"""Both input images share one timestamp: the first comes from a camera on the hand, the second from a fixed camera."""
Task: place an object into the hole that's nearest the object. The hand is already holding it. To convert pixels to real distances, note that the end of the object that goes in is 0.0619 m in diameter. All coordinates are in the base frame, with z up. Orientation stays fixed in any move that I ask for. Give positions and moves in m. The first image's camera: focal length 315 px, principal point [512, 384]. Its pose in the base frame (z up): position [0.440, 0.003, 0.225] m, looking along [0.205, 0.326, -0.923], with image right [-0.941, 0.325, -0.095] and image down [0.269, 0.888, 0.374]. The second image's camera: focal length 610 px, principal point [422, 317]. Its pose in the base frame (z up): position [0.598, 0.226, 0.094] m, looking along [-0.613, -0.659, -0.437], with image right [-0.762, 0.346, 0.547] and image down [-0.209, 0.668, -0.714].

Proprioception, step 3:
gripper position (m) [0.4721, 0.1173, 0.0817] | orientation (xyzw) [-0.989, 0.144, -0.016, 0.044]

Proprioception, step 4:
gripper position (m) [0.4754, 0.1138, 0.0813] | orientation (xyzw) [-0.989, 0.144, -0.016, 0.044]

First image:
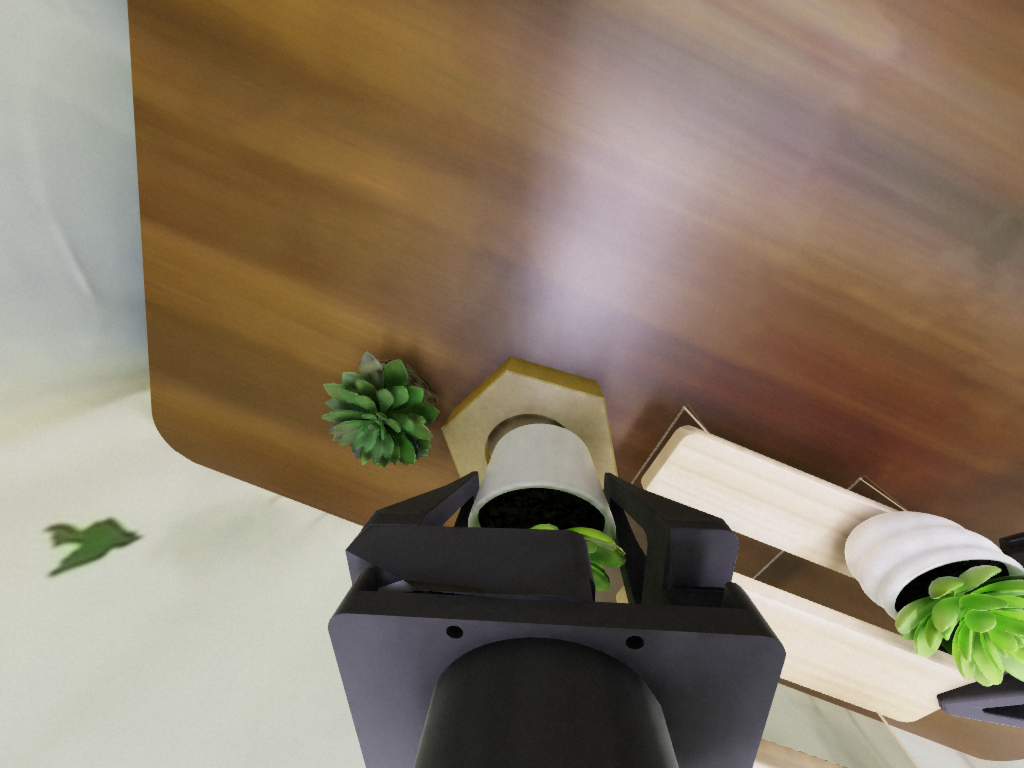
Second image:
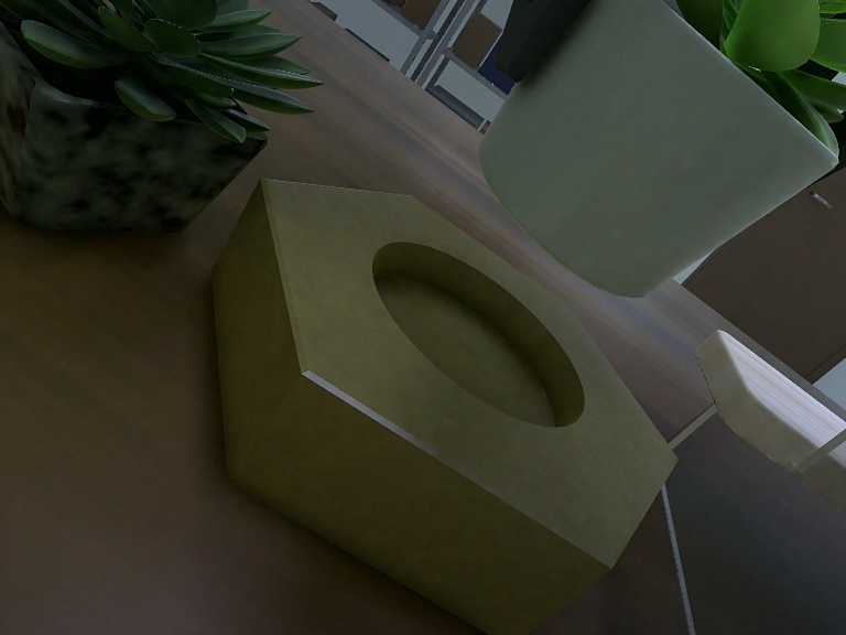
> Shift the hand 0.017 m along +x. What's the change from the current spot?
[0.0170, 0.0000, 0.0000]
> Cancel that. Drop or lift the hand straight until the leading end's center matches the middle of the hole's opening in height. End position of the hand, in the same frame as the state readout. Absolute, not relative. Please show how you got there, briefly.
Now at [0.4754, 0.1138, 0.0813]
Move by [0.0000, 0.0000, -0.0308]
x: 0.4754 + 0.0000 = 0.4754
y: 0.1138 + 0.0000 = 0.1138
z: 0.0813 - 0.0308 = 0.0505
Final answer: [0.4754, 0.1138, 0.0505]
